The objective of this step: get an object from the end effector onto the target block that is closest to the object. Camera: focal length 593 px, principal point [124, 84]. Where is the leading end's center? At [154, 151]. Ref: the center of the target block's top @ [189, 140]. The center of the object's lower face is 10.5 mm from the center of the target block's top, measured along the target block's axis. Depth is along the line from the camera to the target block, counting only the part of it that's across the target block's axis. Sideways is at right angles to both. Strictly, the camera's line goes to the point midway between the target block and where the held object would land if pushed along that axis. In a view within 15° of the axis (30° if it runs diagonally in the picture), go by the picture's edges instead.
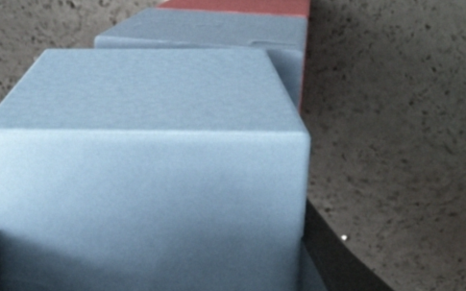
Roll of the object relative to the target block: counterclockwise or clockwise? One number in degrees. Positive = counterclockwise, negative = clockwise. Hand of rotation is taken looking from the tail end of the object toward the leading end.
2

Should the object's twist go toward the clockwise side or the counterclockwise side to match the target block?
clockwise

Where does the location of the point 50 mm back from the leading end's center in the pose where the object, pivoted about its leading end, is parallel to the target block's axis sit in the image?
[87, 248]

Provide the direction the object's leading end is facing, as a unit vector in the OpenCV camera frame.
[0.09, -0.31, 0.95]

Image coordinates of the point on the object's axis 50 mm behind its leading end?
[142, 264]

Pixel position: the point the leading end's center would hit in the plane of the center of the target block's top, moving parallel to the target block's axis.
[163, 137]

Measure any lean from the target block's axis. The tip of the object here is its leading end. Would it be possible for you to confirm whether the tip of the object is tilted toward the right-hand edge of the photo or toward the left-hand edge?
It is tilted toward the left-hand edge.

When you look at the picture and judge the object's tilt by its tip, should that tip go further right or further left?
The tip should go further right.

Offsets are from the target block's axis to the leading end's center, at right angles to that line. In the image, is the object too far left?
Yes

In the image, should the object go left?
No
